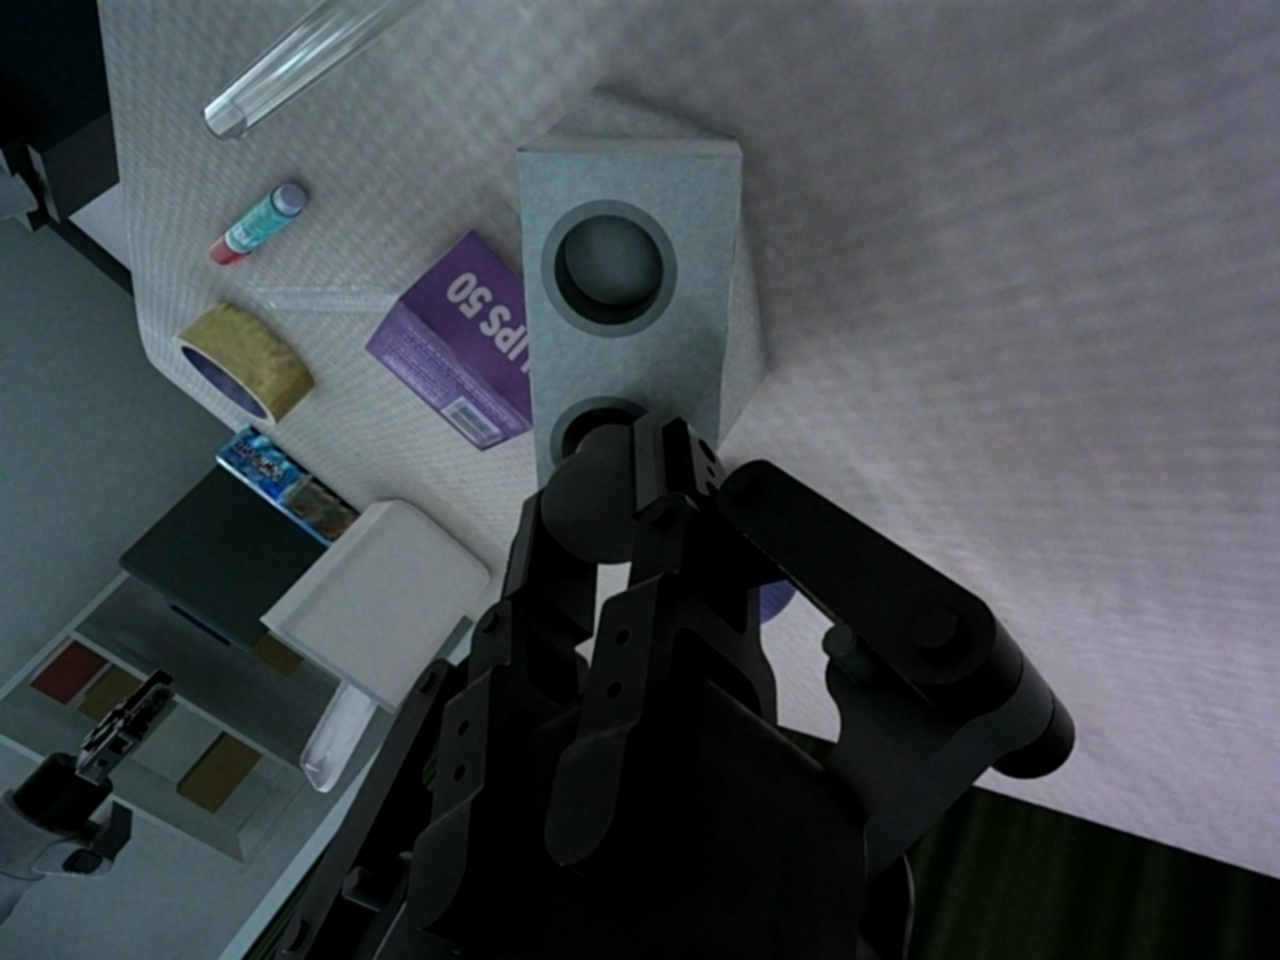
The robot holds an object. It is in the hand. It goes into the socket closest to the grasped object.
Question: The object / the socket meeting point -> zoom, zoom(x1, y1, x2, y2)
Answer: zoom(500, 380, 690, 570)
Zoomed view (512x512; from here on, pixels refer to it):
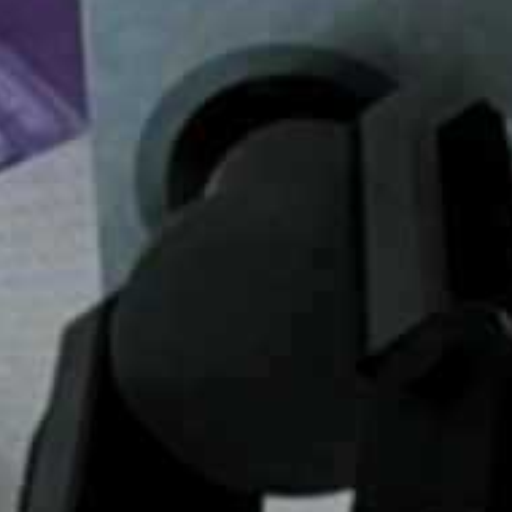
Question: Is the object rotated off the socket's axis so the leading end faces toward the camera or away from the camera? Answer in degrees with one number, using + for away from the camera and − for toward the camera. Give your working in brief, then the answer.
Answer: Leading end at (313, 210)
20 mm back along its center line: (291, 317)
If it were straight, that would be at (292, 319)
The difference has a component of 1.6 px toward the camera
At about 9.27 px/mm, that's 1.6 / 9.27 = 0.2 mm
Its rear end leans asin(0.2 / 20) = 1° that way, so its leading end points away from the camera
So: +1
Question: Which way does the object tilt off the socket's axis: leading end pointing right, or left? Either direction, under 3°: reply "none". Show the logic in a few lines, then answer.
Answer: Leading end at (313, 210)
20 mm back along its center line: (291, 317)
If it were straight, that would be at (292, 319)
The difference has a component of 1.5 px left
At about 11.09 px/mm, that's 1.5 / 11.09 = 0.1 mm
Its rear end leans asin(0.1 / 20) = 0° that way
So: none
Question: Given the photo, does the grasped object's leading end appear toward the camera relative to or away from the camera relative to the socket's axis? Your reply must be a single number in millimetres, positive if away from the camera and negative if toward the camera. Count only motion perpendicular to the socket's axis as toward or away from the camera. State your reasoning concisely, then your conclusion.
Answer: Leading end at (313, 210), socket at (293, 190)
Gap along the axis ≈ 3.0 mm
Pushed straight in, it lands at (316, 196)
Its miss has a component of 0.7 px away from the camera
Scale that way ≈ 8.66 px/mm
Offset = 0.7 / 8.66 = 0.1 mm
So: +0.1
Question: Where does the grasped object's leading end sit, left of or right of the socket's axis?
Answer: right
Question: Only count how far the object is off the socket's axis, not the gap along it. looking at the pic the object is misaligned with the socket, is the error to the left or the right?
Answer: to the right
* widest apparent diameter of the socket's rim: 258 px
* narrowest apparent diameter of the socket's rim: 223 px
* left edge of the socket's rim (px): (166, 164)
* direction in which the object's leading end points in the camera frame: [0.07, -0.51, 0.86]
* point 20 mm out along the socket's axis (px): (270, 295)
